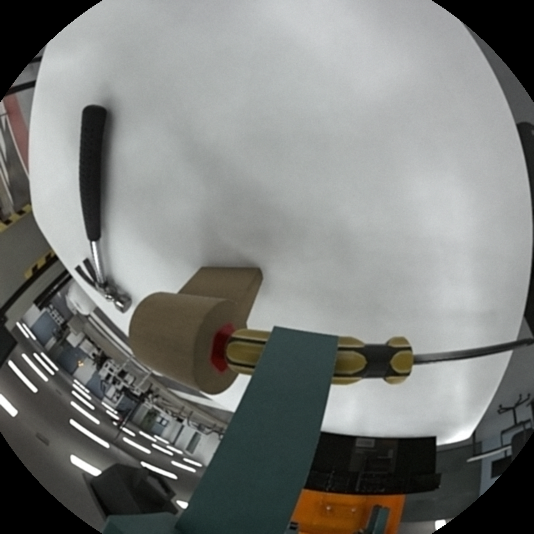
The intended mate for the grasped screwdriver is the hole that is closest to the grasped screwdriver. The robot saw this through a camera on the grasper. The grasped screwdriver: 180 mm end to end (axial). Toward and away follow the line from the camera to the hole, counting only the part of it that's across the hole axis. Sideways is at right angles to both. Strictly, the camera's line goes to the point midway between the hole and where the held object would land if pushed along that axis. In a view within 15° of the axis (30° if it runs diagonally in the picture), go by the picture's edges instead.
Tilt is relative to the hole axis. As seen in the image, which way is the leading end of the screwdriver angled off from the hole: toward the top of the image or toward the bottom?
bottom
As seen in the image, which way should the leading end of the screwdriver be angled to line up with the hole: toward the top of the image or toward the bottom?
top
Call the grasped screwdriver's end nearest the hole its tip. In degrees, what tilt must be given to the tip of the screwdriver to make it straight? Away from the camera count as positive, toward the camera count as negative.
+8°
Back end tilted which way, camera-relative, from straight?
Away from the camera.
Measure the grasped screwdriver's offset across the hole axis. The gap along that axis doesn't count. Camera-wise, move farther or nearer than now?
Farther
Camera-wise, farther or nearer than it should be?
Nearer
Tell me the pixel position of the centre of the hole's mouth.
(225, 348)
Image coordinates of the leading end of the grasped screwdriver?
(227, 348)
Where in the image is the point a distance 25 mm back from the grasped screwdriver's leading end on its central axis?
(281, 356)
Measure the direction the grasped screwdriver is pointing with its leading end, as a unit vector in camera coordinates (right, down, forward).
[-0.97, -0.03, 0.25]
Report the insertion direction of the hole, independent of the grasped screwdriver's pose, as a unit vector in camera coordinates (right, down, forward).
[-0.92, -0.01, 0.38]
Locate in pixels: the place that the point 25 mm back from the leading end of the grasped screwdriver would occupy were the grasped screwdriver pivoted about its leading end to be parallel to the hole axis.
(279, 358)
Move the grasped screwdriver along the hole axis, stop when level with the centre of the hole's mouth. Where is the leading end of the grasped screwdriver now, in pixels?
(217, 346)
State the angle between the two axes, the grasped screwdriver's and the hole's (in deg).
8
